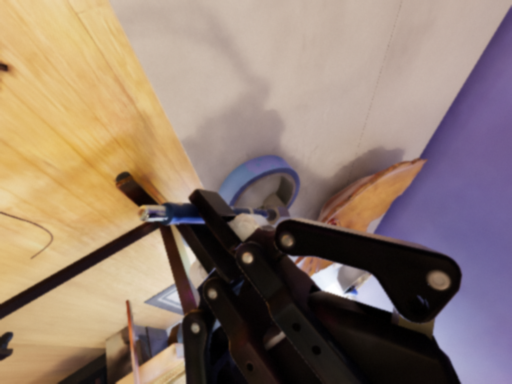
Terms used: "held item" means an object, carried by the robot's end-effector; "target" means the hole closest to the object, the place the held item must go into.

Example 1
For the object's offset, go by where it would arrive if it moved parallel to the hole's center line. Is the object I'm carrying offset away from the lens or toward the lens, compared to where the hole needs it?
It's offset away from the lens.
